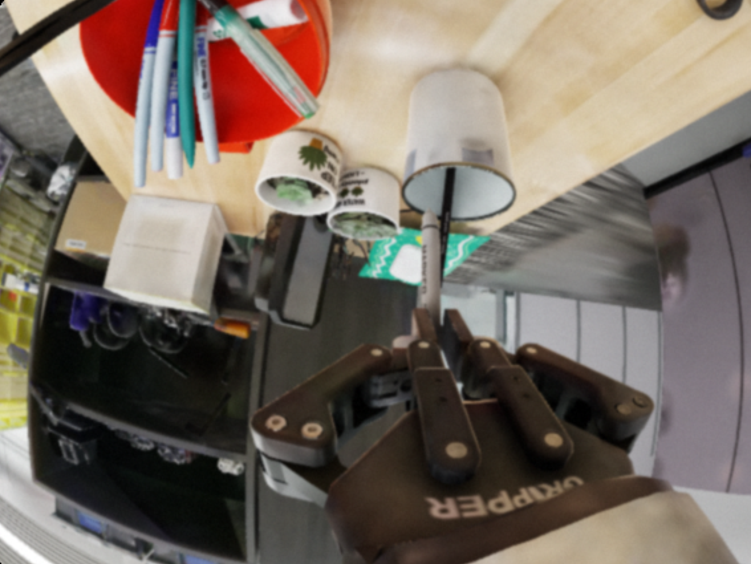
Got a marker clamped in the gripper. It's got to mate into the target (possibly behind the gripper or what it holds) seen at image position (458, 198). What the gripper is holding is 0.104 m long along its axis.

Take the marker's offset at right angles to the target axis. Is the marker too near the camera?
Yes

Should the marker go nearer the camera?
No

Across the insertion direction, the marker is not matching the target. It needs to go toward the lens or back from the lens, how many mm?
Back from the lens, 4 mm.

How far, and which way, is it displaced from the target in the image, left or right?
19 mm left

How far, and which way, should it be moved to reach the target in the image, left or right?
19 mm right

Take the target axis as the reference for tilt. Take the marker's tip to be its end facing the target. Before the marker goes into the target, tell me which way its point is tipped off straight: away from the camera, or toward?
Away

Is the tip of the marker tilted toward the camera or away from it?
away

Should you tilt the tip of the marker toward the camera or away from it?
toward

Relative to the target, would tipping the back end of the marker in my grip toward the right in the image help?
No

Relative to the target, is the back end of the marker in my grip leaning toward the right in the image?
Yes

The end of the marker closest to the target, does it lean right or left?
It leans left.
